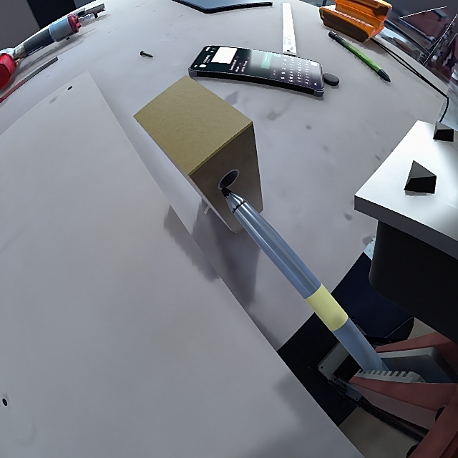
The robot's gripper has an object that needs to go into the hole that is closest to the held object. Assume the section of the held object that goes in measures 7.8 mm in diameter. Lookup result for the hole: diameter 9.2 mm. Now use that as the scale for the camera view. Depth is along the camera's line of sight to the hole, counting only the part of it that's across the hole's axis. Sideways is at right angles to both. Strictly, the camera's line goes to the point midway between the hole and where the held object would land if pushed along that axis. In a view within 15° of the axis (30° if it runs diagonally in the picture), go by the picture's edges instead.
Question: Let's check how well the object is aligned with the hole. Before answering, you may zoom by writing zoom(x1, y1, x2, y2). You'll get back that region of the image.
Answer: zoom(190, 140, 290, 240)
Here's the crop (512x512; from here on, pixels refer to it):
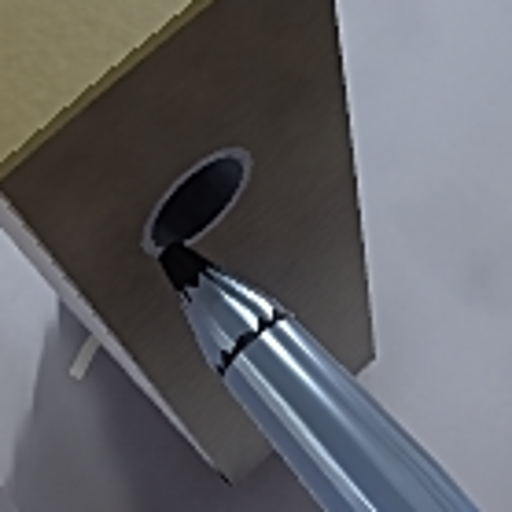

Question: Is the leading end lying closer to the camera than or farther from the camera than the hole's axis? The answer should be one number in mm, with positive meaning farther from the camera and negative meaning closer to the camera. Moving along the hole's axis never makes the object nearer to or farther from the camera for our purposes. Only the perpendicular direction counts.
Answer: -1.9

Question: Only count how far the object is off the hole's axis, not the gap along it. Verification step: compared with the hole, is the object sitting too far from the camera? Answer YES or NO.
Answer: NO

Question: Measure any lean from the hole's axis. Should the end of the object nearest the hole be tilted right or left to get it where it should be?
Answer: left

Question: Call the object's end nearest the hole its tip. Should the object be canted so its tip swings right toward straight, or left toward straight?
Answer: Left

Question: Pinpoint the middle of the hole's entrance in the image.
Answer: (198, 203)

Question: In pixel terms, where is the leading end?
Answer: (169, 250)

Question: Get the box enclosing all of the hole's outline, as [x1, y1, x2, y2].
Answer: [151, 156, 243, 248]

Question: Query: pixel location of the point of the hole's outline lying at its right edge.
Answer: (241, 161)

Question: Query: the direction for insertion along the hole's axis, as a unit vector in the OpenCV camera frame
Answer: [-0.65, -0.72, 0.26]

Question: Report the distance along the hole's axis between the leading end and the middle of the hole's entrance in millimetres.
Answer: 2.0 mm

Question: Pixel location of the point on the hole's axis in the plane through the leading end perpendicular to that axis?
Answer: (215, 219)

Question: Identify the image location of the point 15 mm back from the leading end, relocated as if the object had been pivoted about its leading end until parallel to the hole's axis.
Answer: (302, 390)

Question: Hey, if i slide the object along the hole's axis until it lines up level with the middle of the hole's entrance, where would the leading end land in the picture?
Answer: (152, 233)
